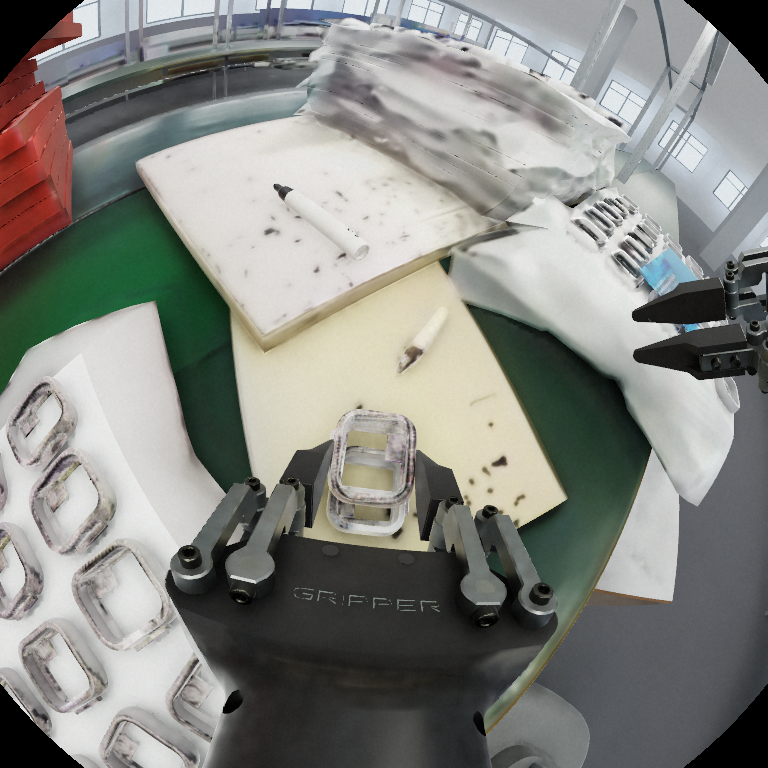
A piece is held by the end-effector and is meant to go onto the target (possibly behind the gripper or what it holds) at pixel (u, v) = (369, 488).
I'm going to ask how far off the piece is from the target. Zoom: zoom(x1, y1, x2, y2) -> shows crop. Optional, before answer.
zoom(240, 400, 450, 610)
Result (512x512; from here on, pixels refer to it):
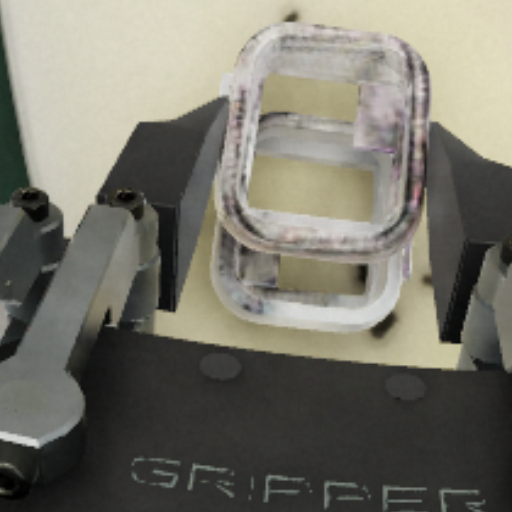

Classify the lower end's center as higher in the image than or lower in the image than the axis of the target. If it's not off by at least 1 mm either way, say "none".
higher

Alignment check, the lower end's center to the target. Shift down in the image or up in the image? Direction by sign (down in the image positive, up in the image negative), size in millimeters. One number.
+13

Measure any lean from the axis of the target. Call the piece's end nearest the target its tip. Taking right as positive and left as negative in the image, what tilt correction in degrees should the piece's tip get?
-7°

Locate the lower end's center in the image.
(324, 147)

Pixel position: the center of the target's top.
(315, 215)

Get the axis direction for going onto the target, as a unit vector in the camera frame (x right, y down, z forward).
[-0.21, 0.48, 0.85]

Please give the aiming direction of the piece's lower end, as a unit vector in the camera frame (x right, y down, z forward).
[-0.09, 0.49, 0.87]

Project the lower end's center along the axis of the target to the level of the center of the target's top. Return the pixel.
(316, 159)

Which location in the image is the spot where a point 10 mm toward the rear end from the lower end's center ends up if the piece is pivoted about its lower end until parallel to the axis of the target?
(333, 133)
